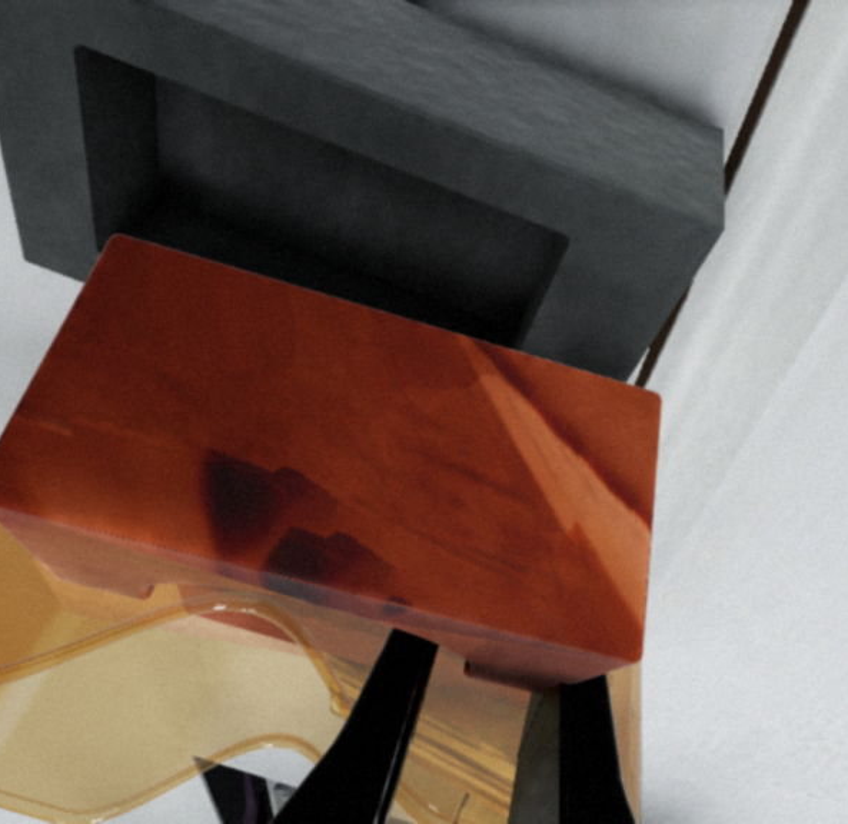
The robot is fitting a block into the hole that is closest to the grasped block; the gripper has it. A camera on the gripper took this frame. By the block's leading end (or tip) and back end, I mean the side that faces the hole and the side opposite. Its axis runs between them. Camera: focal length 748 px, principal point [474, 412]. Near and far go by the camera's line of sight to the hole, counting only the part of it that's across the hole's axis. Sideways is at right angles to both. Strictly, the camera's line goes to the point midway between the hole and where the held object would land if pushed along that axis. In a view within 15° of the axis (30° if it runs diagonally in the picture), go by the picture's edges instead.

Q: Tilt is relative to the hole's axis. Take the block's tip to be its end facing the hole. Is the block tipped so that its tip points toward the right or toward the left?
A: Its tip points toward the left.
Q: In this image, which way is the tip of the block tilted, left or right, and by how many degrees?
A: Left, 9.3 degrees
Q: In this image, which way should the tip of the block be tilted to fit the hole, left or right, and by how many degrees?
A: Right, 9.3 degrees
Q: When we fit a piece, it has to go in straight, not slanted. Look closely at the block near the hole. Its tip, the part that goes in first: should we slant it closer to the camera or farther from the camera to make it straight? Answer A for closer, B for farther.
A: B
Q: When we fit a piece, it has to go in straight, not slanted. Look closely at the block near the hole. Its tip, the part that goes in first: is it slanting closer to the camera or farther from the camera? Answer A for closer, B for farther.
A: A
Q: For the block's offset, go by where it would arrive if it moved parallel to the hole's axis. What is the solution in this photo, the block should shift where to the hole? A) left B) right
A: A
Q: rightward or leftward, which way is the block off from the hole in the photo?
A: rightward
